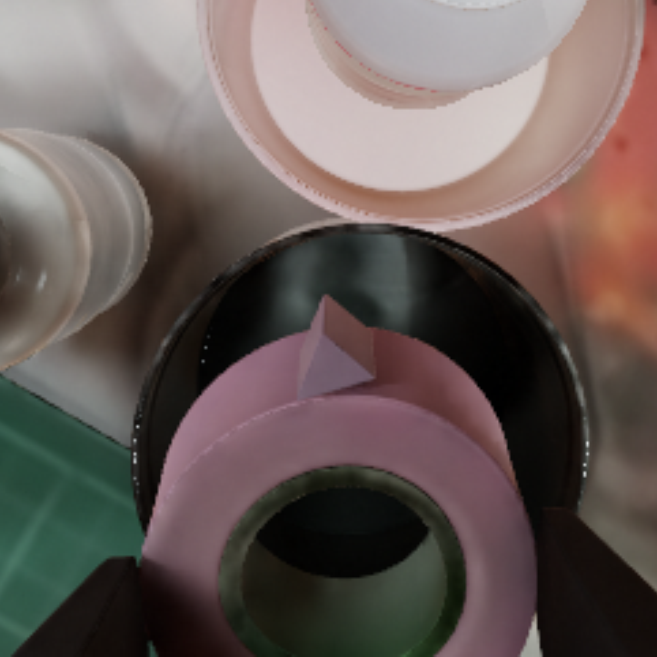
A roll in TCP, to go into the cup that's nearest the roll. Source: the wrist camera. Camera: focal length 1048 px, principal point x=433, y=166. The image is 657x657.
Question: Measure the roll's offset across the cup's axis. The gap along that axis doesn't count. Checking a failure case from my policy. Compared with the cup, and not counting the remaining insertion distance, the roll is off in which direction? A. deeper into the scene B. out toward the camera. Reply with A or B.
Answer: B
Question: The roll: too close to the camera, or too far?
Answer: Too close
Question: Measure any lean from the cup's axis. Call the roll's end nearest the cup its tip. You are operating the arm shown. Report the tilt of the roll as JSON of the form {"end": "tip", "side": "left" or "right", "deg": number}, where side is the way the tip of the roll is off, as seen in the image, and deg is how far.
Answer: {"end": "tip", "side": "right", "deg": 2}
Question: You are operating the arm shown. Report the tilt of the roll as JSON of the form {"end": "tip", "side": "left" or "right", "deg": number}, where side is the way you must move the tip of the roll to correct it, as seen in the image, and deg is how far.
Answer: {"end": "tip", "side": "left", "deg": 2}
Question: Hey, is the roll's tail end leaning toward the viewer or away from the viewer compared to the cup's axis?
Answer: Away
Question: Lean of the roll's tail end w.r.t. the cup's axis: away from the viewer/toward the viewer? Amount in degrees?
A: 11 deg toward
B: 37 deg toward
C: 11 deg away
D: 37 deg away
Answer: C
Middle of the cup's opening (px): x=365, y=452
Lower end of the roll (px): x=340, y=490
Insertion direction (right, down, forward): [-0.10, 0.00, 0.99]
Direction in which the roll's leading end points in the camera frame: [-0.09, -0.20, 0.98]
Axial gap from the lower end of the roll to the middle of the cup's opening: 21.2 mm
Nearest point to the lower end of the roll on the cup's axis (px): x=372, y=500
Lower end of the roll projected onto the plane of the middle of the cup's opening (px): x=338, y=443
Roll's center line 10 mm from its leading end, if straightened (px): x=342, y=518
